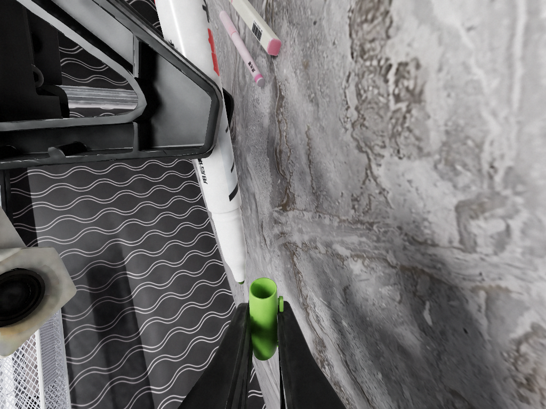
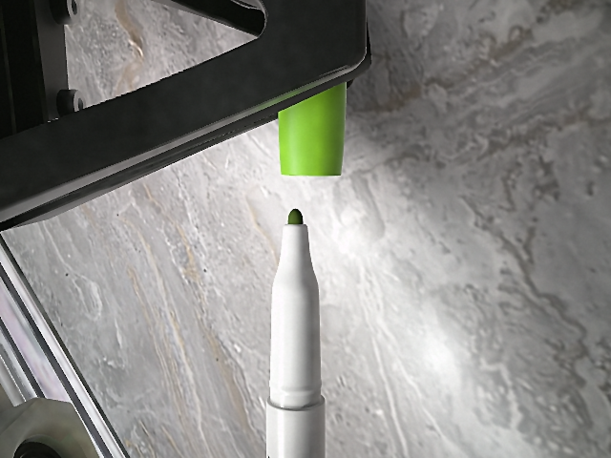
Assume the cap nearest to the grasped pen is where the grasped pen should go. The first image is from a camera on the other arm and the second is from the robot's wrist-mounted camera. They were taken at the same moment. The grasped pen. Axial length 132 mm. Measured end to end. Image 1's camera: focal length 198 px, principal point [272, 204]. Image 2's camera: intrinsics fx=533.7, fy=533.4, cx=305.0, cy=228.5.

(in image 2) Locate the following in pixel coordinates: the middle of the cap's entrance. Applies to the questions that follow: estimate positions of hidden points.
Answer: [311, 175]

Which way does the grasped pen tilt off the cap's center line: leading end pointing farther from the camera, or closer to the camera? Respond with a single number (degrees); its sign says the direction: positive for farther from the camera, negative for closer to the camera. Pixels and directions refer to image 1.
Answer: -1

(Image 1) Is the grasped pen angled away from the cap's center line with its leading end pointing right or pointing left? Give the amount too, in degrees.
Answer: Right, 5°

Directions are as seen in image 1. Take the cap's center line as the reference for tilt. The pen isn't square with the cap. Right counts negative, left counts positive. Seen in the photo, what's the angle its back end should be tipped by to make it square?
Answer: -5°

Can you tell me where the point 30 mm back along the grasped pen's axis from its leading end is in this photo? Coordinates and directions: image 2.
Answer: [295, 385]

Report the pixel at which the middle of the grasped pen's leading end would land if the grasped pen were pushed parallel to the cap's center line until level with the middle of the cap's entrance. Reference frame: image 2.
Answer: [295, 176]

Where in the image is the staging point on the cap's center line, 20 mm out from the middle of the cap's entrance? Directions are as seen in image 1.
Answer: [261, 247]

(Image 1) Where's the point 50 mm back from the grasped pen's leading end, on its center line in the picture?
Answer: [212, 145]

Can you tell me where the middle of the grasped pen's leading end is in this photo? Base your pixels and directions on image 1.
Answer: [241, 283]

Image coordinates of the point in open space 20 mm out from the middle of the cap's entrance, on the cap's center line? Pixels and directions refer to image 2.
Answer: [309, 283]

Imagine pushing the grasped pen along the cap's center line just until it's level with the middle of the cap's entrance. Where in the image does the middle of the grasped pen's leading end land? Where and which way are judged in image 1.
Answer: [242, 293]

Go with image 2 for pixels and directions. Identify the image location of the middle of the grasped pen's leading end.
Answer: [295, 208]

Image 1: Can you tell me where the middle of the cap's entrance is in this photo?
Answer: [263, 287]

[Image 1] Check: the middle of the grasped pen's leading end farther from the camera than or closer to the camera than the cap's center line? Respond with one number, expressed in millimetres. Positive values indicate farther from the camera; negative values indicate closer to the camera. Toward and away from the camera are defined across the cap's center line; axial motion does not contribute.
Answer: -1.6

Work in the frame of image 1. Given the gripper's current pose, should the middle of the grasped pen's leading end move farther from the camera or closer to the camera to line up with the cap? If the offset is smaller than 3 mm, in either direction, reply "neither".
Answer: neither
